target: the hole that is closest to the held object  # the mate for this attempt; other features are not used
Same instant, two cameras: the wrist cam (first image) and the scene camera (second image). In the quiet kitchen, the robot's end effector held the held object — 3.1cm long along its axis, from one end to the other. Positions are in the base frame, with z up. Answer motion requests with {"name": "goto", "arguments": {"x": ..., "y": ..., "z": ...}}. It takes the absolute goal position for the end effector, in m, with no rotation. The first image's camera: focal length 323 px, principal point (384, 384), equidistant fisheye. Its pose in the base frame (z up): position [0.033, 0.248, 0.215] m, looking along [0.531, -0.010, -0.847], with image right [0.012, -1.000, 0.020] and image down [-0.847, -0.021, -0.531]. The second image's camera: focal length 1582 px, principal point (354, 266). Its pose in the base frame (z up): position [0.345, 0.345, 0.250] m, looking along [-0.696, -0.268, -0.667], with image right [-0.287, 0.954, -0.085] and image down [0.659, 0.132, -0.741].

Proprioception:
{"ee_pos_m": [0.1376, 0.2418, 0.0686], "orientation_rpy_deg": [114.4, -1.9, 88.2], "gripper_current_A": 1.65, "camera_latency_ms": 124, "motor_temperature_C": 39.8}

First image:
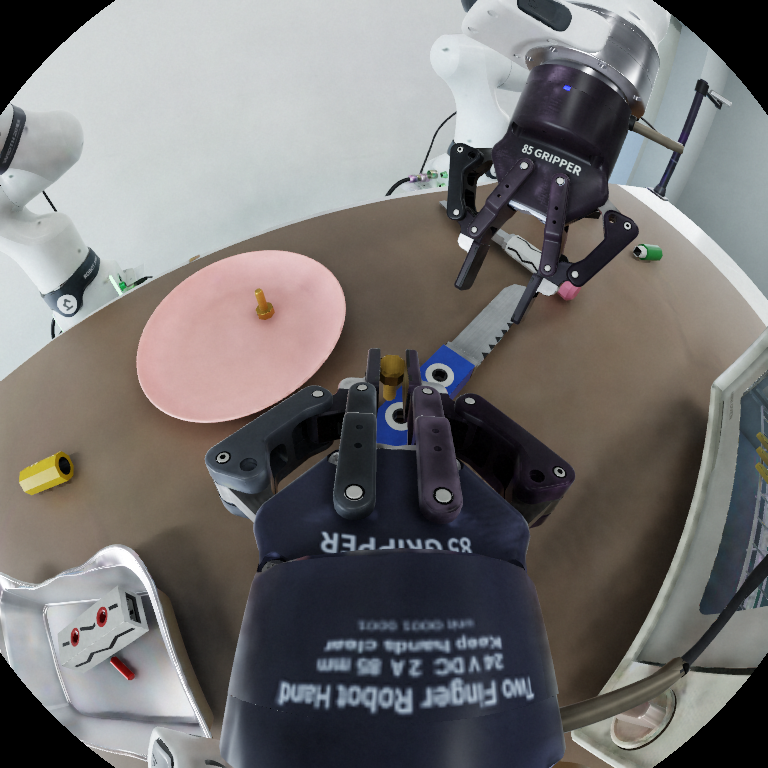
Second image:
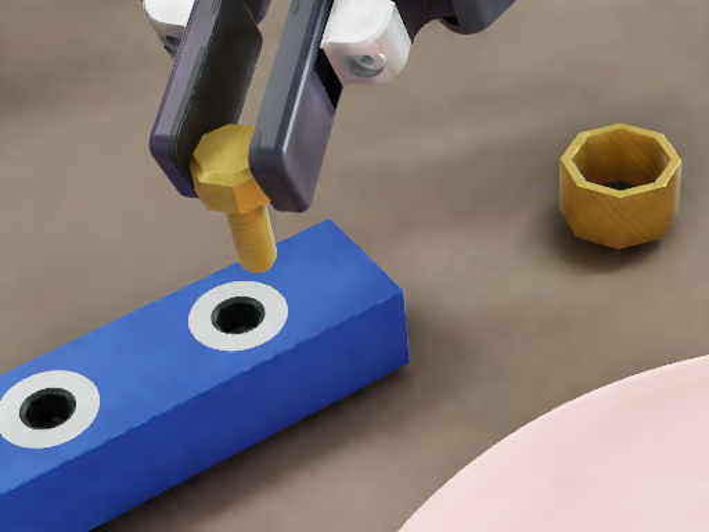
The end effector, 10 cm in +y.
{"name": "goto", "arguments": {"x": 0.1376, "y": 0.3418, "z": 0.0686}}
